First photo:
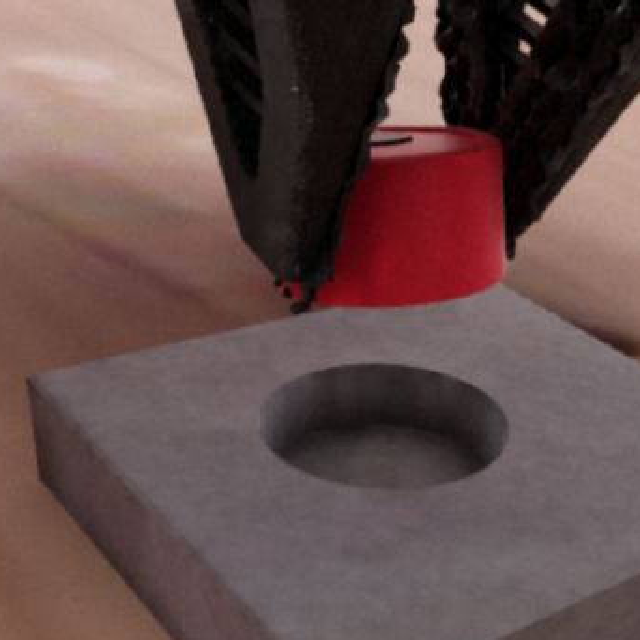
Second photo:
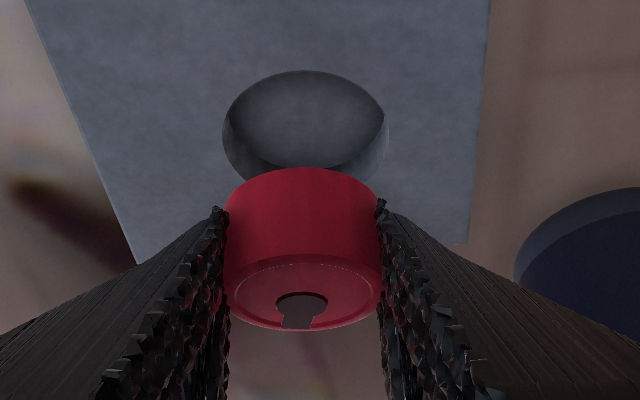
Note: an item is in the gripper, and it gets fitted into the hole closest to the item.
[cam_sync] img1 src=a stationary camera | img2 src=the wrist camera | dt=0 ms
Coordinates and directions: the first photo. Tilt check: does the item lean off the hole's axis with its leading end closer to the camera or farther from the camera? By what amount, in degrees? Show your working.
If it were straight, the item would be seen about 67° from end-on
It's seen about 76° from end-on
Its tail end leans 76 - 67 = 9° farther from the camera, so its leading end points closer to the camera
So: 9° closer

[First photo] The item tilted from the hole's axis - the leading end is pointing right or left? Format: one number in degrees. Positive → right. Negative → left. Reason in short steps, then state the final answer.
Leading end at (393, 277)
10 mm back along its center line: (388, 207)
If it were straight, that would be at (396, 210)
The difference has a component of 8.6 px left
At about 7.3 px/mm, that's 8.6 / 7.3 = 1.2 mm
Its tail end leans asin(1.2 / 10) = 7° that way, so its leading end points right
So: +7

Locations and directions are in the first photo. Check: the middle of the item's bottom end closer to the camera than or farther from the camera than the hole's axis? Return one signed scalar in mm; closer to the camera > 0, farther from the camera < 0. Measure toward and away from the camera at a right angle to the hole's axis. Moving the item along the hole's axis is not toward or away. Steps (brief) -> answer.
The first photo: leading end at (393, 277), hole at (385, 420)
The second photo: leading end at (302, 214), hole at (305, 141)
Let g be the gap along the axis, d the offset away from the first photo's camera, and s the offset to the right in the first photo
s ≈ 0.2 mm
In the first photo it looks 20.3 mm out along the axis: 0.87 g + 0.5 d = 20.3
In the second photo it looks -0.4 mm across the axis (right is positive): -0.49 d - 0.87 s = -0.4
Solving: g = 23.1 mm, d = 0.5 mm
So: -0.5

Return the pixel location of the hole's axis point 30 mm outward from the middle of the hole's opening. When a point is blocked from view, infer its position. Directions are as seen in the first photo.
(394, 232)

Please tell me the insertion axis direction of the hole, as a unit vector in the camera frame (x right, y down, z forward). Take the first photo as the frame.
[-0.10, 0.85, 0.51]

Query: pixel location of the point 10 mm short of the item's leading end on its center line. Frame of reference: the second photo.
(303, 257)

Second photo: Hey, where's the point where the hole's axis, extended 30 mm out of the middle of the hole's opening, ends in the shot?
(303, 238)

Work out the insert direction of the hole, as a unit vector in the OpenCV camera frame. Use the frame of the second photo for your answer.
[0.00, -0.70, 0.72]

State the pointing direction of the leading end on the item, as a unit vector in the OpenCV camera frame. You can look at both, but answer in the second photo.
[-0.03, -0.82, 0.58]

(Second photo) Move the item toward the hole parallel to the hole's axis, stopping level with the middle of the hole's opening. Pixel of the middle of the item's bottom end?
(303, 142)

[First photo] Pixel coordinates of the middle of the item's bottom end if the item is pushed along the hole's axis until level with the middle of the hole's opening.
(386, 419)
